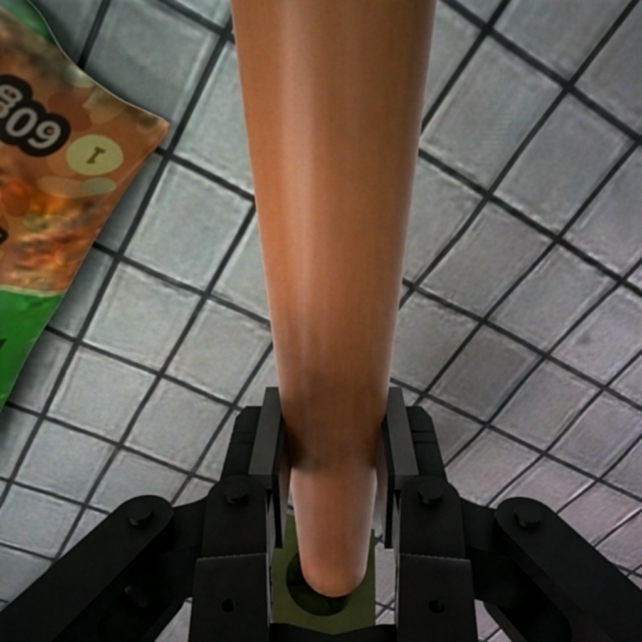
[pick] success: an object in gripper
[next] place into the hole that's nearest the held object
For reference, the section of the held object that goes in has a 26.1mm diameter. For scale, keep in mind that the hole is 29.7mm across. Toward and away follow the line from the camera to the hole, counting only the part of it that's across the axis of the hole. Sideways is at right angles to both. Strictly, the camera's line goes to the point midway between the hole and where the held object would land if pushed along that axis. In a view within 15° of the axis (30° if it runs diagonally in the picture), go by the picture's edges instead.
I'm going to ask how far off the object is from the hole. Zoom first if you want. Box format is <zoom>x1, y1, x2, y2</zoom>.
<zoom>210, 332, 520, 642</zoom>
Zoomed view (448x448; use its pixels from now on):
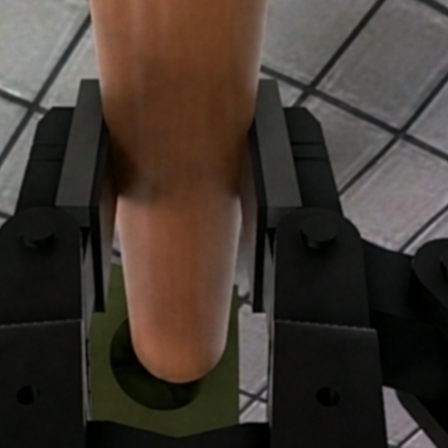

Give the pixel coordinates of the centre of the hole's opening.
(159, 358)

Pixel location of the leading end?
(178, 334)

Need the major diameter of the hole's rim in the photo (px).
106 px

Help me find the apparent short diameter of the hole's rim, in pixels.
95 px

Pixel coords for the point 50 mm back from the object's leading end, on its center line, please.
(179, 264)

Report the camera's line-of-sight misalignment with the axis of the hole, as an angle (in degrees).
28°

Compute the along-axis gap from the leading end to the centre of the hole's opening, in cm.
1.75 cm

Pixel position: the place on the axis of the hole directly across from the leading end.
(174, 330)

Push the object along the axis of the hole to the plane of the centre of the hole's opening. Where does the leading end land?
(164, 361)

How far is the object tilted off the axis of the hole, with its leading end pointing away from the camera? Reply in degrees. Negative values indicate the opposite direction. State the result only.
14

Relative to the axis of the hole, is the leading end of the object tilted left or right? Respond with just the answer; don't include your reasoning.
Right

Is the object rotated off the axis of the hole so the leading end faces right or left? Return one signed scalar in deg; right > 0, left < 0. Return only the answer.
9
